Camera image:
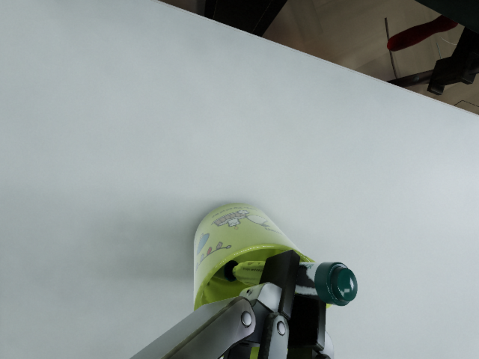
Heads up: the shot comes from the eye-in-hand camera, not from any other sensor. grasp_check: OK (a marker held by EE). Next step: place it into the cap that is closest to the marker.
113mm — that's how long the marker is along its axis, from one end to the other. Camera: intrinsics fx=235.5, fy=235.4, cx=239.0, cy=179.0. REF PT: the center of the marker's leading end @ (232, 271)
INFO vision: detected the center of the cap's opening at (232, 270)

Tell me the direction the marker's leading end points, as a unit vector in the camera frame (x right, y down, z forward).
[-0.50, 0.26, 0.82]
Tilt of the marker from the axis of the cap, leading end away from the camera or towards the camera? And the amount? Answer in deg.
away, 5.2°
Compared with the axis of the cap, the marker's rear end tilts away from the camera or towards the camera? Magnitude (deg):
towards, 5.2°
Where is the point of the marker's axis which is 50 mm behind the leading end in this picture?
(267, 275)
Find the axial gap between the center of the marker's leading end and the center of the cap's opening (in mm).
6 mm
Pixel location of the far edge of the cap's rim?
(239, 271)
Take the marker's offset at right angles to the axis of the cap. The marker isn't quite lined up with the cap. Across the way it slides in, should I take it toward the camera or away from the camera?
away
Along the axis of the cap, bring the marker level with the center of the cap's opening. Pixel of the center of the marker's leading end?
(229, 270)
